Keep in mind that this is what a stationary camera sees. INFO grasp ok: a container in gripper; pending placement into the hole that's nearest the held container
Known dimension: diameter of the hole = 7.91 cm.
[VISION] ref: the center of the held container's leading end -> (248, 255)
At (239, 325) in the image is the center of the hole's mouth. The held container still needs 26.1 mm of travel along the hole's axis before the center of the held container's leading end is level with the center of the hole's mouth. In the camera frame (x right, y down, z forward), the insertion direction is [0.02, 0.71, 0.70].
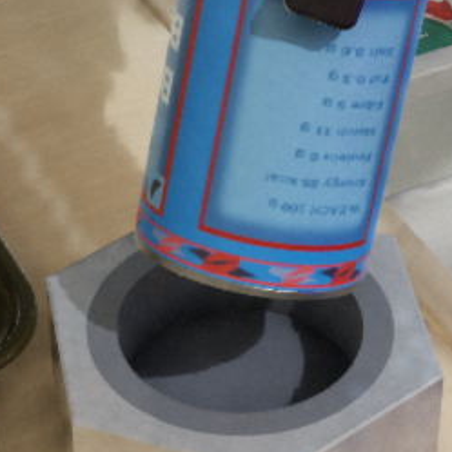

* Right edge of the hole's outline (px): (363, 325)
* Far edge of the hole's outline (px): (240, 243)
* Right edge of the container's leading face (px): (363, 276)
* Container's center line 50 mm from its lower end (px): (279, 103)
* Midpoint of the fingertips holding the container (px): (293, 48)
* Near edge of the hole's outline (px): (238, 413)
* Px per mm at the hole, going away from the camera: 2.1
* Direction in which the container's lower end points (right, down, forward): [-0.17, 0.91, 0.37]
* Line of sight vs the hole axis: 46.7°
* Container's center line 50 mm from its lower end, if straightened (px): (249, 130)
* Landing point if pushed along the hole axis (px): (248, 316)
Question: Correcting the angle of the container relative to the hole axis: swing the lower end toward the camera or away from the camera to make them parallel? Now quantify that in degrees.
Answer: Away, 22.5°
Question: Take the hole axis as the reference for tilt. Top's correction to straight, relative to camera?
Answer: 22.5° toward the camera.
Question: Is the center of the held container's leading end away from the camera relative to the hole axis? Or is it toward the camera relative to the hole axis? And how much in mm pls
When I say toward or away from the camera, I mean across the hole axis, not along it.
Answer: Away, 4 mm
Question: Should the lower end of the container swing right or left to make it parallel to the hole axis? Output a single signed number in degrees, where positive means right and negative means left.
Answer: 10.5
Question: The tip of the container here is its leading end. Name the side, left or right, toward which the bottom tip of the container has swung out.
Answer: left
